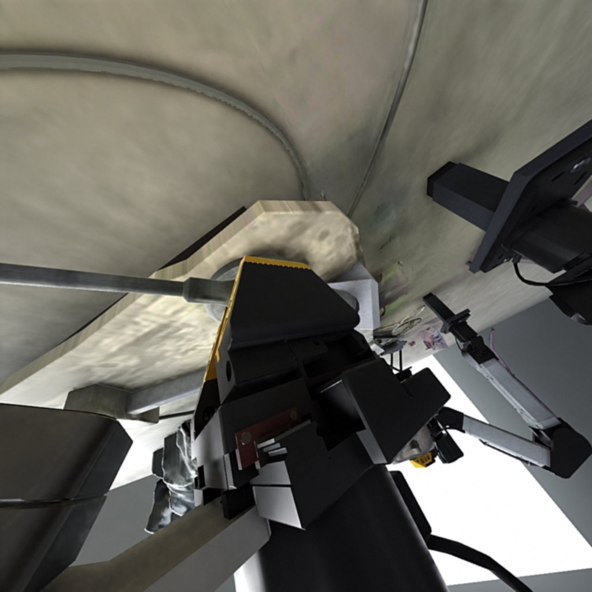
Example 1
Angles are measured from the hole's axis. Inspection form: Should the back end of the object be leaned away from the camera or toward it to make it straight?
The back end should be leaned 24° toward the camera.
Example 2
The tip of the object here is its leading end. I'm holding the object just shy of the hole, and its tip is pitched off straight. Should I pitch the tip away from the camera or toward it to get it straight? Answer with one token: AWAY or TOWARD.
AWAY
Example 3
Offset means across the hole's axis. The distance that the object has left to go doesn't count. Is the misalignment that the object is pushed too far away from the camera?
No
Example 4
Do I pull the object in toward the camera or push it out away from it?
Push it out away from the camera, 5 mm.
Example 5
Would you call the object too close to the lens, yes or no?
Yes
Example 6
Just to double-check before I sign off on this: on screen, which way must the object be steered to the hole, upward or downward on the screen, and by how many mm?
Downward, 3 mm
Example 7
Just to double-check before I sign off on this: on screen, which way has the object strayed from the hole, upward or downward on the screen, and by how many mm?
Upward, 3 mm
